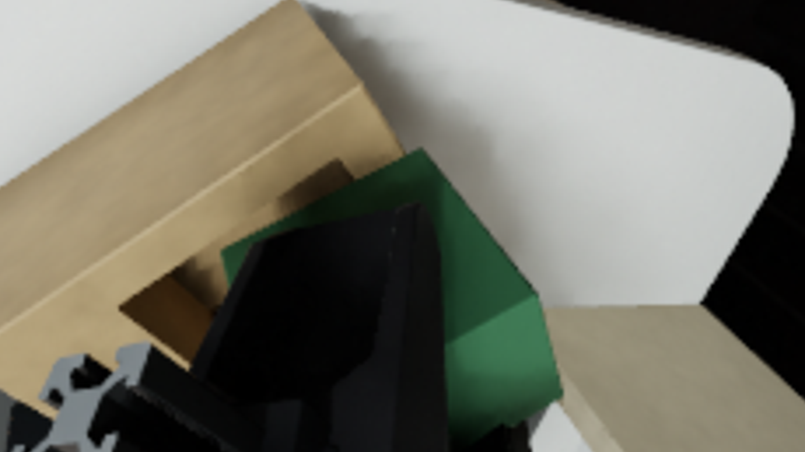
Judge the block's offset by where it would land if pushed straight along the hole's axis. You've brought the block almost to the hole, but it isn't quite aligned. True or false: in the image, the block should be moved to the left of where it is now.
True
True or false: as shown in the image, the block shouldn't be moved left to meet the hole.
False
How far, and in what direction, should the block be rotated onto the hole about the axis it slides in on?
9.4 degrees counterclockwise
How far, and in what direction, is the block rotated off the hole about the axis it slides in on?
9.4 degrees clockwise
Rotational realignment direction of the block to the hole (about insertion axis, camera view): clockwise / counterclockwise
counterclockwise
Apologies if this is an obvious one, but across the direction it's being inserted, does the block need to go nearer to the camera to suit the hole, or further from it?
further
